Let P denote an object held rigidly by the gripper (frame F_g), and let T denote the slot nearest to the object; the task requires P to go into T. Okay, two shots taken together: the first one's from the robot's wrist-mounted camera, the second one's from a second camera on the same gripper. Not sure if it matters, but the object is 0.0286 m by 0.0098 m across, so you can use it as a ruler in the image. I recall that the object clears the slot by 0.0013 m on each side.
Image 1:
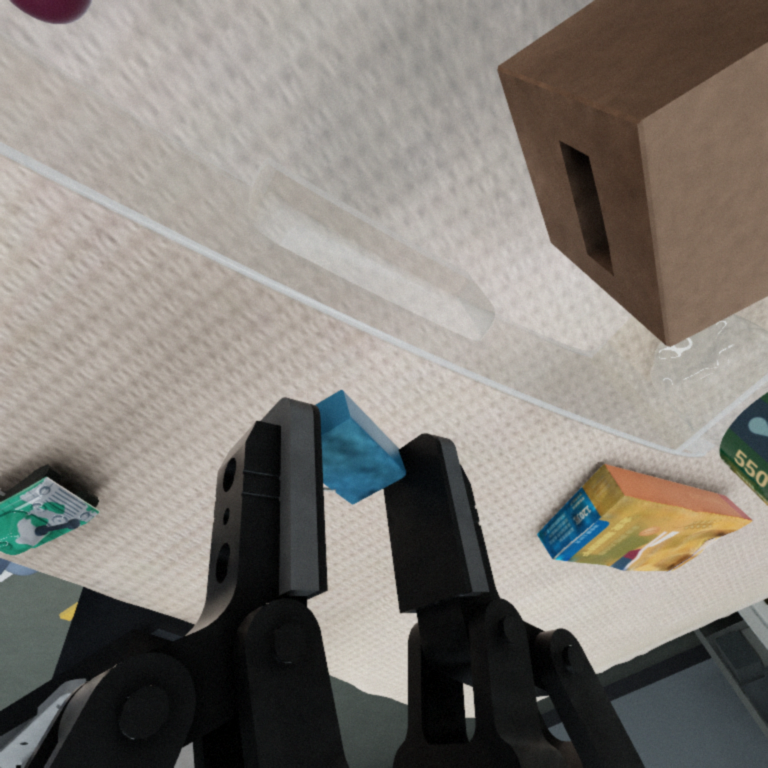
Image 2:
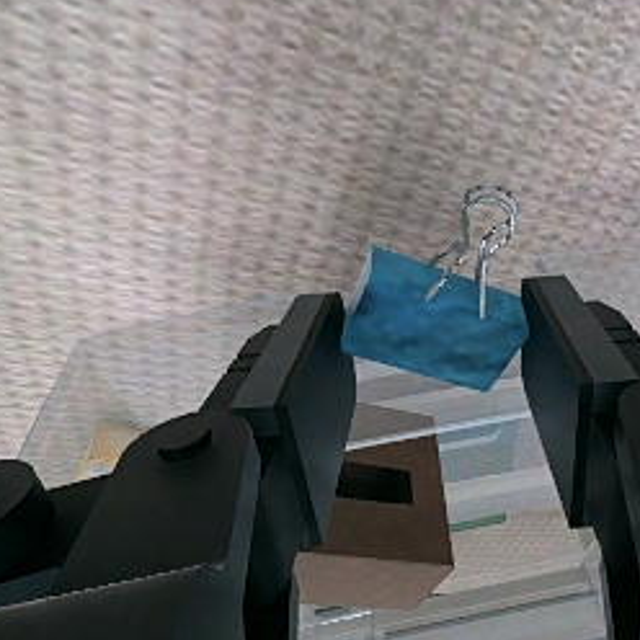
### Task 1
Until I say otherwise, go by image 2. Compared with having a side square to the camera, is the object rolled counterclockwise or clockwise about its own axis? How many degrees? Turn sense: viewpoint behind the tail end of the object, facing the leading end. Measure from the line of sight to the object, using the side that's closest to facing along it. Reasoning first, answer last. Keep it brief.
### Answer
Across its leading end, its midline runs from (339, 335) to (483, 377)
Square to the camera, that would run from (346, 319) to (482, 394)
So it's rolled about 20° counterclockwise
So: Counterclockwise, 20°
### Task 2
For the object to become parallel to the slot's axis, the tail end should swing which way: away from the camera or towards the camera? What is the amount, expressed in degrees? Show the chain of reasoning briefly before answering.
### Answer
If it were straight, the object would be seen about 52° from end-on
It's seen about 52° from end-on
Its tail end leans 52 - 52 = 0°
So: 0°
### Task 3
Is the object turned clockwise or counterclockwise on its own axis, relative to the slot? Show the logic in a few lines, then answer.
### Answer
Across its leading end, its midline runs from (339, 335) to (483, 377)
Matched to the slot, that would run from (339, 338) to (483, 373)
So it's rolled about 4° clockwise
So: Clockwise
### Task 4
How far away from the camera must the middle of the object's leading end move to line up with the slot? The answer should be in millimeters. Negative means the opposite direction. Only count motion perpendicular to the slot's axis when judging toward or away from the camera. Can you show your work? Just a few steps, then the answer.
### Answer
Image 2: leading end at (415, 357), slot at (362, 481)
Image 1: leading end at (377, 434), slot at (588, 212)
Let g be the gap along the axis, d the offset away from image 2's camera, and s the offset to the right in image 2
s ≈ -3.5 mm
In image 2 it looks 23.7 mm out along the axis: 0.61 g + 0.79 d + 0.01 s = 23.7
In image 1 it looks 60.1 mm out along the axis: 0.95 g + 0.15 d - 0.28 s = 60.1
Solving: g = 65.5 mm, d = -20.5 mm
So: 20.5
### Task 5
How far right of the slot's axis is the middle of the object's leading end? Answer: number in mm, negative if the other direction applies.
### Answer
-3.5
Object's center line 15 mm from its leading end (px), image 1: (324, 463)
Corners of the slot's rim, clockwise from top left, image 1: (558, 139), (590, 156), (615, 277), (587, 254)
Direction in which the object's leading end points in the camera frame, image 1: [0.85, -0.49, -0.17]
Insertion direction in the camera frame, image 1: [0.85, -0.49, -0.18]
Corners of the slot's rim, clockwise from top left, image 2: (310, 455), (410, 471), (413, 506), (307, 492)
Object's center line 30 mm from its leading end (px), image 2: (491, 219)
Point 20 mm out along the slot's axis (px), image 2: (386, 440)
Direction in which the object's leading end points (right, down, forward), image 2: [-0.41, 0.69, 0.60]
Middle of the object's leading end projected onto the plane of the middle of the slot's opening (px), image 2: (319, 531)
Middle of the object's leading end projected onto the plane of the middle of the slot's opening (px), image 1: (642, 288)
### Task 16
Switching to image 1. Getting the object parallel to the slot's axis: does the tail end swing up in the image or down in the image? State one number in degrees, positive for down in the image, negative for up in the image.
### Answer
0
